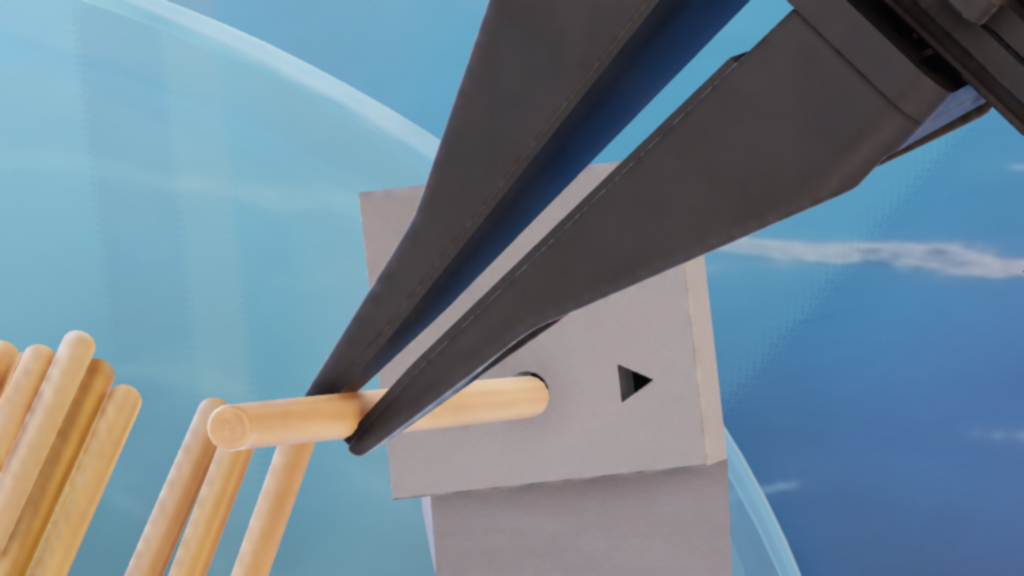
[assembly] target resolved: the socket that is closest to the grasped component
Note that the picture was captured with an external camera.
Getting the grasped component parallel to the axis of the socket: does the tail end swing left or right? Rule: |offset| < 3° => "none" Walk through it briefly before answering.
Leading end at (528, 396)
50 mm back along its center line: (488, 400)
If it were straight, that would be at (487, 401)
The difference has a component of 0.8 px right
At about 6.24 px/mm, that's 0.8 / 6.24 = 0.1 mm
Its tail end leans asin(0.1 / 50) = 0° that way
Final answer: none
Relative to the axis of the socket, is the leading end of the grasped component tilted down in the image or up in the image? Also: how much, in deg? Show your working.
Leading end at (528, 396)
50 mm back along its center line: (488, 400)
If it were straight, that would be at (487, 401)
The difference has a component of 0.5 px up in the image
At about 6.3 px/mm, that's 0.5 / 6.3 = 0.1 mm
Its tail end leans asin(0.1 / 50) = 0° that way
Final answer: 0°
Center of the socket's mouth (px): (526, 394)
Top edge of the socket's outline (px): (526, 371)
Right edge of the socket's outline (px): (548, 394)
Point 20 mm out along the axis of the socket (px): (511, 395)
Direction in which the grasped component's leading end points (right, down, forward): [0.13, 0.01, 0.99]
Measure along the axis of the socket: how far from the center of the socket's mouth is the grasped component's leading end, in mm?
Unclear from nearly end-on: probably 0 to 52 mm. A side view would settle it.
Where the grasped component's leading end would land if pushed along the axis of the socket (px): (546, 394)
